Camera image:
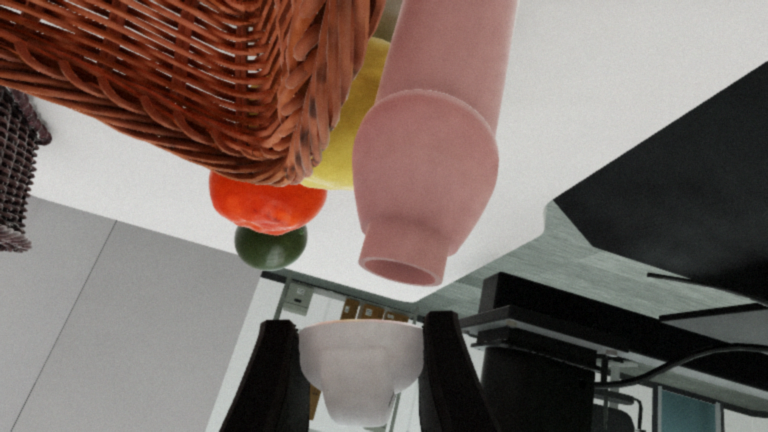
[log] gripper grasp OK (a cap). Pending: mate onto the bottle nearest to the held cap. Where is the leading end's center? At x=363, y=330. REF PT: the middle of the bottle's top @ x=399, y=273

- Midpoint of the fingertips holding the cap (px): x=362, y=339
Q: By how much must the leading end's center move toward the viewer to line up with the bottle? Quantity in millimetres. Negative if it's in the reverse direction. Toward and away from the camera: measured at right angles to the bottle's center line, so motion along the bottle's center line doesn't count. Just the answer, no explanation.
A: 7.3
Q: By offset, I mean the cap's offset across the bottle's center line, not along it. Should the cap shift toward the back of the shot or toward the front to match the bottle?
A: Toward the front
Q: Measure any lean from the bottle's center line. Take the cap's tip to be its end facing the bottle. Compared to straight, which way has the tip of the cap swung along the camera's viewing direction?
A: Away from the camera
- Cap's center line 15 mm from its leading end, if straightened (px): x=344, y=401
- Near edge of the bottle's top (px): x=403, y=261
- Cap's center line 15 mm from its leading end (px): x=361, y=403
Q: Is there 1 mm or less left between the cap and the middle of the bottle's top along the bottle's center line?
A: No
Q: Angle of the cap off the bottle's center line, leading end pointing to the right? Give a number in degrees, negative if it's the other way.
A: -14
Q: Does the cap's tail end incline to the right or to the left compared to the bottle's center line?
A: Right
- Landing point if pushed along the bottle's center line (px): x=377, y=275
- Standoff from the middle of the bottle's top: 13.1 mm
